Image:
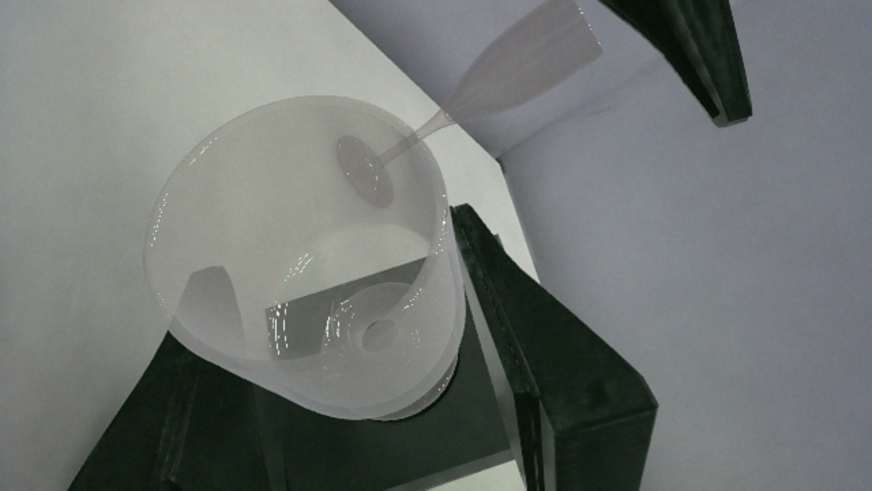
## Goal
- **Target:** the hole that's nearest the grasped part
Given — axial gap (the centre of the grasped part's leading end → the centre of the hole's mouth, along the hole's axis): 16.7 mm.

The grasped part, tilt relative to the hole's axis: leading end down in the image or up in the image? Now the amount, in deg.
Up, 3°
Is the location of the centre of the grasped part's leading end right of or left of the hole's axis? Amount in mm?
Right, 2.0 mm
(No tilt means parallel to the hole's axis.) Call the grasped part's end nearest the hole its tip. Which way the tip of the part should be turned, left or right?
It should be turned to the right.
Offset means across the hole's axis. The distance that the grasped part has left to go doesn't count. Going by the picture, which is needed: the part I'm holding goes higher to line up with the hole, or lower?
higher
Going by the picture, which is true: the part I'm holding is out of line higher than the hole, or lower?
lower
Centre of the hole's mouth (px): (394, 354)
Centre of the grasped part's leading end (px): (390, 349)
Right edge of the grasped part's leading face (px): (458, 346)
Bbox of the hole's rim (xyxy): [330, 294, 459, 422]
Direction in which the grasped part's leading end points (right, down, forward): [0.11, 0.43, 0.90]
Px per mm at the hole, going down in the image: 2.2
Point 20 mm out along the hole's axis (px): (383, 339)
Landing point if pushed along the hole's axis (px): (398, 361)
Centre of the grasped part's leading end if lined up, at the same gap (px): (385, 342)
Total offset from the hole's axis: 3.6 mm
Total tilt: 4°
